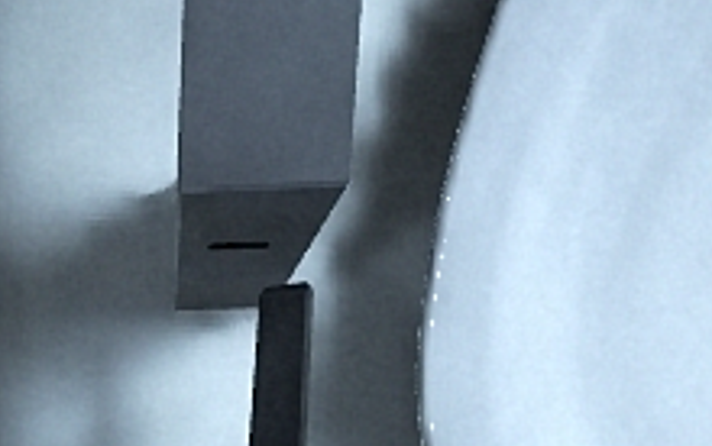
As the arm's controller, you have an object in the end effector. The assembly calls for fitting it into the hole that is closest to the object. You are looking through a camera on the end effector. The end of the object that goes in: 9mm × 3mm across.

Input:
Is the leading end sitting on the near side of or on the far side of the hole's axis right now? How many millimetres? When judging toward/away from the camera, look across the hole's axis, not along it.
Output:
near side, 2.9 mm

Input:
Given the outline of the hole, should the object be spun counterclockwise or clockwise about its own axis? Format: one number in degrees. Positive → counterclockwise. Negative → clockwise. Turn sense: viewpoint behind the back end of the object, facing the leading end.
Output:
-28

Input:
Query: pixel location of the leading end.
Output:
[286, 284]

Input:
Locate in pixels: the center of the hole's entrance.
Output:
[239, 245]

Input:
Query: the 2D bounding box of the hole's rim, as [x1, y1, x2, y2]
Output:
[207, 241, 272, 250]

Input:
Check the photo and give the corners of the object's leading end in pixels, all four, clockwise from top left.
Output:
[259, 286], [309, 279], [315, 283], [265, 289]

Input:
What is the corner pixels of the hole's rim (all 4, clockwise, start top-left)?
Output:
[208, 243], [272, 241], [269, 248], [207, 250]

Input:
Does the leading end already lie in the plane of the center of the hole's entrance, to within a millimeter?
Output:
no

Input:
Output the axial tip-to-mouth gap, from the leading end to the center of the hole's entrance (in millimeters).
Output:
6.7 mm

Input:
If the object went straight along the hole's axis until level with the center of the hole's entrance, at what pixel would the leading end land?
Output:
[289, 238]

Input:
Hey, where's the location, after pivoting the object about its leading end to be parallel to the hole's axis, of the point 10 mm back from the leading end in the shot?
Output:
[283, 351]
